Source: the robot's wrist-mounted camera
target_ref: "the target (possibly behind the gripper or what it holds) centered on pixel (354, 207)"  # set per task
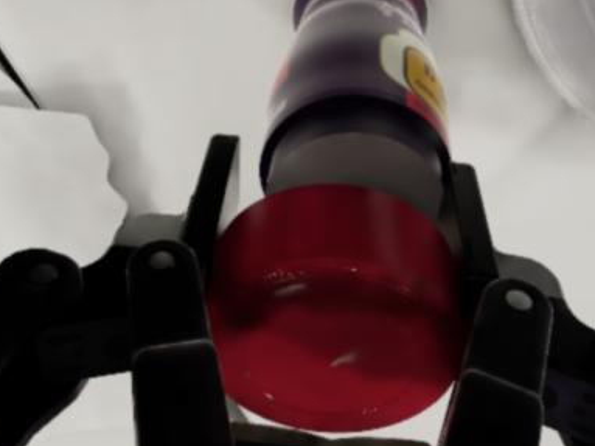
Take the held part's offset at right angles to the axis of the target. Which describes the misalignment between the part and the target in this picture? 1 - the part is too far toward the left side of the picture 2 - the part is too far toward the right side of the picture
1

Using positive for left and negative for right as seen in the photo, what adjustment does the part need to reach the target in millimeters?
-3.9 mm

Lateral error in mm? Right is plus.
-3.9 mm

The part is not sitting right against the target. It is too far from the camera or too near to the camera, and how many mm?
Too far from the camera, by 2.6 mm.

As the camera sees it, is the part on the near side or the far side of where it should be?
the far side

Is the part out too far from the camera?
Yes

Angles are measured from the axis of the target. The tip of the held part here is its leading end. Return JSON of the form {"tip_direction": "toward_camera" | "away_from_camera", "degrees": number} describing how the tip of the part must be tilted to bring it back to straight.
{"tip_direction": "away_from_camera", "degrees": 2}

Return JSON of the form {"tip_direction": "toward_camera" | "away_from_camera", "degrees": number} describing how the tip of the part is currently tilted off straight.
{"tip_direction": "toward_camera", "degrees": 2}
